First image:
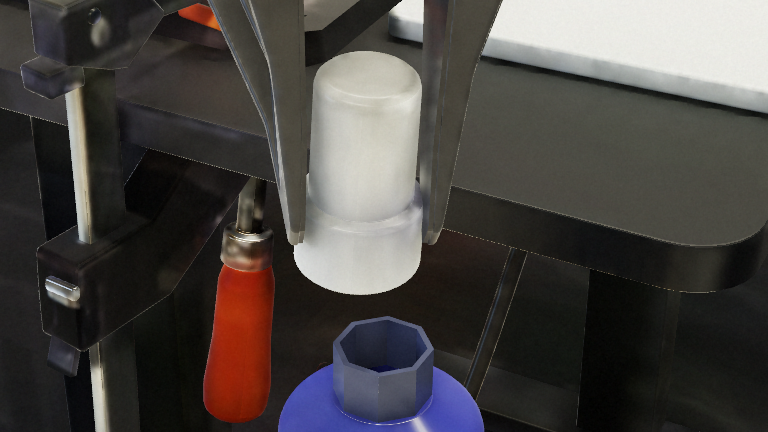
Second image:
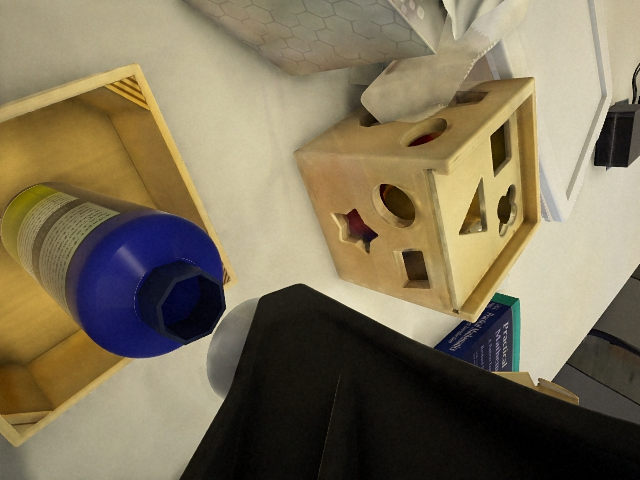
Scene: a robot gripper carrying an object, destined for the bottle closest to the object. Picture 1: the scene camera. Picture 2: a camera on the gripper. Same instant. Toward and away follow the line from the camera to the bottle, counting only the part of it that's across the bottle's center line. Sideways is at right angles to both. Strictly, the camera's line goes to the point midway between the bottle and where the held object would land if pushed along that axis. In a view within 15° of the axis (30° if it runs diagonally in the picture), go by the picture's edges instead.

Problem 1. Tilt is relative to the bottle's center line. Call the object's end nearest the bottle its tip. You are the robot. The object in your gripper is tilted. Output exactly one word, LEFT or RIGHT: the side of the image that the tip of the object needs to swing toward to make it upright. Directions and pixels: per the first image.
RIGHT
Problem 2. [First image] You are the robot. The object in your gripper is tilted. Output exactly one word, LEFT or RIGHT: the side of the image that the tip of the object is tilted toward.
LEFT
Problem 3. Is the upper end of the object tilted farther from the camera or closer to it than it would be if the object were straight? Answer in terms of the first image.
closer
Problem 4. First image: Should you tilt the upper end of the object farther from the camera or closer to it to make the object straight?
farther
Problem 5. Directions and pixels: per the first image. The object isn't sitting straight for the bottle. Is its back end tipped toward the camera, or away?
Toward
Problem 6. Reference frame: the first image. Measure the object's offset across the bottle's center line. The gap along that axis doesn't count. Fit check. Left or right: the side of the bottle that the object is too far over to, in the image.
Left
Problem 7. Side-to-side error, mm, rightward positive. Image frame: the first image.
-6 mm
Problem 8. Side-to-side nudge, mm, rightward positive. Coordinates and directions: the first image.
6 mm
